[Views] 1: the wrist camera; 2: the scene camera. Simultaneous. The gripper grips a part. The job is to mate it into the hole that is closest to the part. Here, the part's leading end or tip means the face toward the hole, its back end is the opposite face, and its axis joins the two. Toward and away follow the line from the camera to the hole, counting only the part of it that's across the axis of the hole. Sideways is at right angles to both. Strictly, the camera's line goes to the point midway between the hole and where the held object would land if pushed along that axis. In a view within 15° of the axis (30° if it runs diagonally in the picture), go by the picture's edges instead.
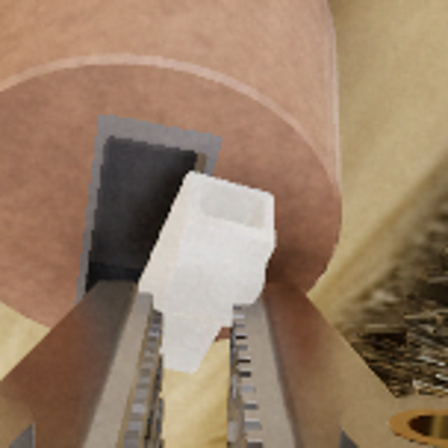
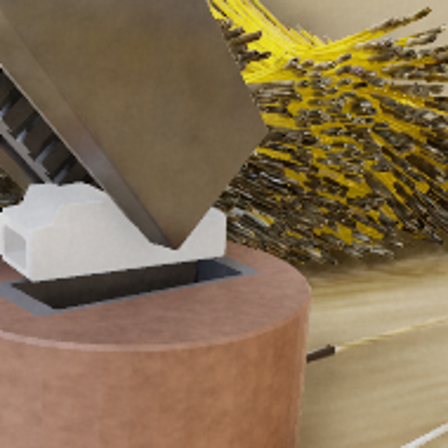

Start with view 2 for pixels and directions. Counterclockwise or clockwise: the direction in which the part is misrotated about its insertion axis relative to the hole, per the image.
clockwise
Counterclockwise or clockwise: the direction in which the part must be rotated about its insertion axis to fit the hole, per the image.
counterclockwise
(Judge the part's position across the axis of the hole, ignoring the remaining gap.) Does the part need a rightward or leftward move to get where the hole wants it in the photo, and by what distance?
Rightward, 2.0 mm
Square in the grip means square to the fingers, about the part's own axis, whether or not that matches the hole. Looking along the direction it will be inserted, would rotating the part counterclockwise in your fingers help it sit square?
Yes
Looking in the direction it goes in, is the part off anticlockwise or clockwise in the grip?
clockwise
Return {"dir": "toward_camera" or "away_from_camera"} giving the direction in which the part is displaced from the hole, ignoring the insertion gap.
{"dir": "away_from_camera"}
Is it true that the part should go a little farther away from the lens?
No
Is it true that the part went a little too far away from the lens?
Yes
